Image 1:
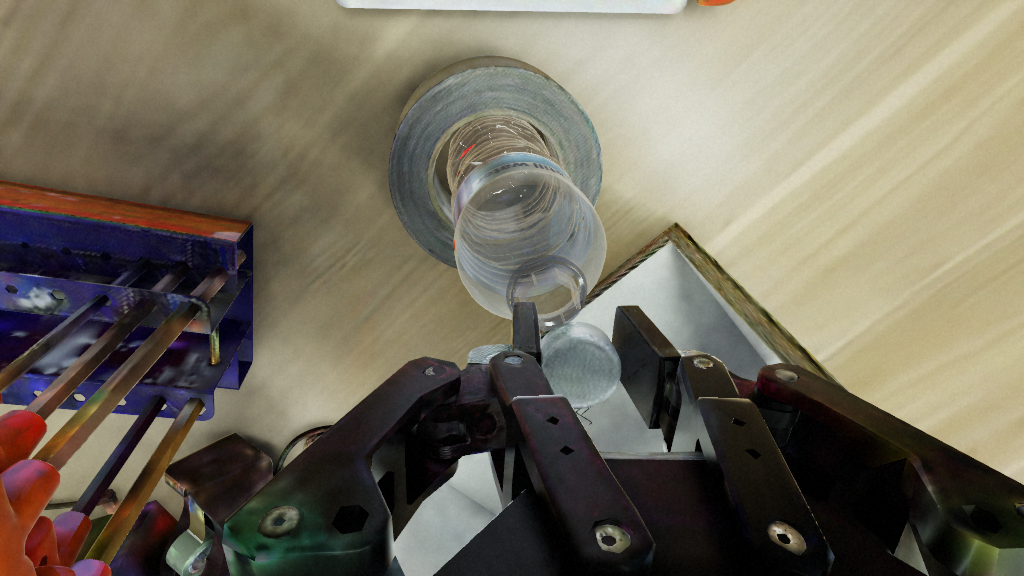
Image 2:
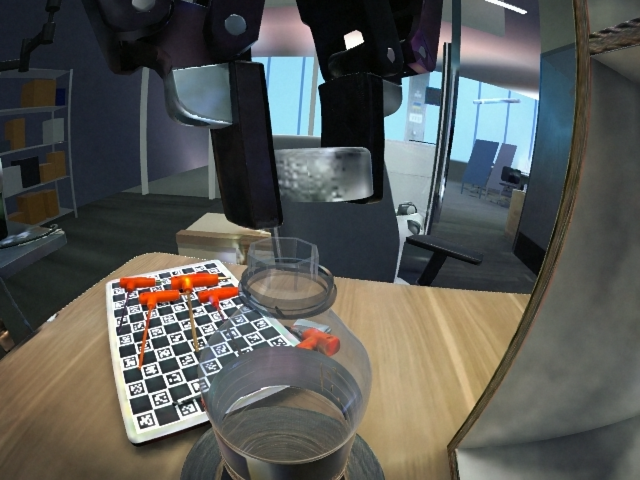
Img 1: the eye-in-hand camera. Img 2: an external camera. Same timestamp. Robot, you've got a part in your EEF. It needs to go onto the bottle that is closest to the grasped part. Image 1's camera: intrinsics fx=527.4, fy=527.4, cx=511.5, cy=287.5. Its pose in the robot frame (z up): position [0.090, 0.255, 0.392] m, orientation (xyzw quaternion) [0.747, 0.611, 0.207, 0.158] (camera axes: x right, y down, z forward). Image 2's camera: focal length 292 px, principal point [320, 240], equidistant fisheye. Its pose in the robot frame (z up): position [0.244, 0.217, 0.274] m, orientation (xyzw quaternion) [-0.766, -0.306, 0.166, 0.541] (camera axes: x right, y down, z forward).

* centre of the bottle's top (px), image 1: [550, 305]
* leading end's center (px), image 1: [574, 358]
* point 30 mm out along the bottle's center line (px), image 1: [569, 358]
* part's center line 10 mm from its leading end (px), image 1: [580, 375]
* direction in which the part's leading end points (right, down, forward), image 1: [-0.07, -0.39, 0.92]
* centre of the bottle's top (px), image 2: [283, 249]
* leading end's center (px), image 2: [321, 192]
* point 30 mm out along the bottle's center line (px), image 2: [287, 142]
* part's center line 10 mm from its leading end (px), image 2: [319, 153]
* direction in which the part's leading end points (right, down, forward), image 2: [0.03, 0.95, 0.31]
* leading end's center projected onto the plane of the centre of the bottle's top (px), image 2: [315, 257]
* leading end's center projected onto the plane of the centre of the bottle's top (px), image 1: [563, 327]
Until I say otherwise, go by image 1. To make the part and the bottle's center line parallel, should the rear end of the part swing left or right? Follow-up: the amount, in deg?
right, 1°
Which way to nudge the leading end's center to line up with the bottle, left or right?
left
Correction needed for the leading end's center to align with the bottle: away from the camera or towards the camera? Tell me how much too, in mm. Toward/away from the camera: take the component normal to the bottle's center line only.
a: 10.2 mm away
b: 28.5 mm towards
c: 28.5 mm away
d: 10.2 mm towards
d
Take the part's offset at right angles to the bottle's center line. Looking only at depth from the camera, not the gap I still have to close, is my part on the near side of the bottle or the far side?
It's on the far side.
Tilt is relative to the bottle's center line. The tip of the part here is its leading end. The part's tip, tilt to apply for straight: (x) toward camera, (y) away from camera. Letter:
x
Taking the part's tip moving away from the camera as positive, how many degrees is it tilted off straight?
7°
